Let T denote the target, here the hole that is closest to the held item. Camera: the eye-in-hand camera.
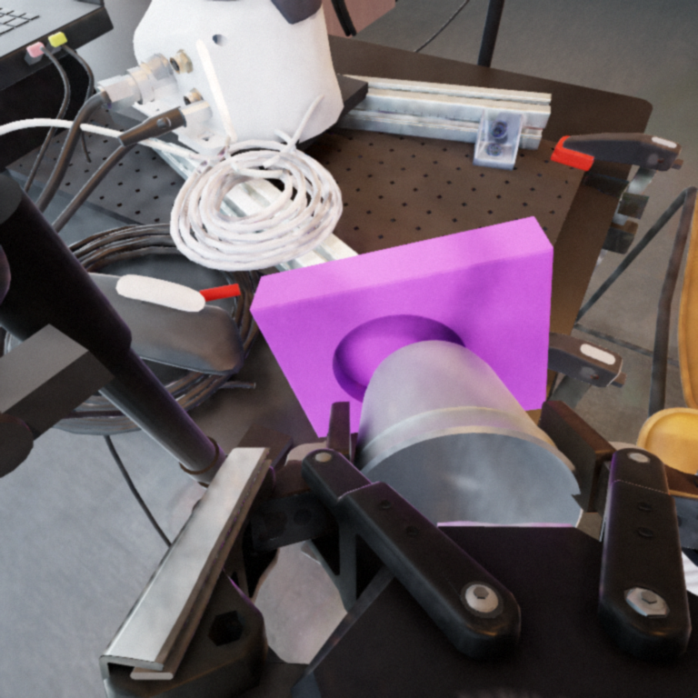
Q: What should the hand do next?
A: Tilt the held item's back end 4° left and 13° farther from the camera, pivoting on its leading end. Move the held item 13 mm left and 6 mm closer to the camera. Then push it straight in.

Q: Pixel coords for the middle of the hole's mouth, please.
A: (399, 367)

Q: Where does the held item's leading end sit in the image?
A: (428, 391)

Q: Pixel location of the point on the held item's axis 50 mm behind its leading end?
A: (448, 469)

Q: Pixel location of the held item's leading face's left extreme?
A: (368, 397)

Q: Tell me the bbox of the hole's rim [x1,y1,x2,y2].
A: [332, 314, 468, 409]

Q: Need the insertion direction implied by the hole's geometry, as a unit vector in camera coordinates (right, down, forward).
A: [0.04, -0.68, 0.73]

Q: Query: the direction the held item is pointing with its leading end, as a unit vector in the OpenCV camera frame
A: [0.01, -0.50, 0.87]

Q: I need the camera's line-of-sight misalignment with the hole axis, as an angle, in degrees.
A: 45°

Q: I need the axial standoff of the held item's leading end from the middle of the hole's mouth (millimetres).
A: 12 mm

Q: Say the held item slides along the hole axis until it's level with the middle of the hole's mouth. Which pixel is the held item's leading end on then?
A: (425, 373)

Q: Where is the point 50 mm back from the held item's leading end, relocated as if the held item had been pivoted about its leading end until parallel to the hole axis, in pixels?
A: (440, 488)
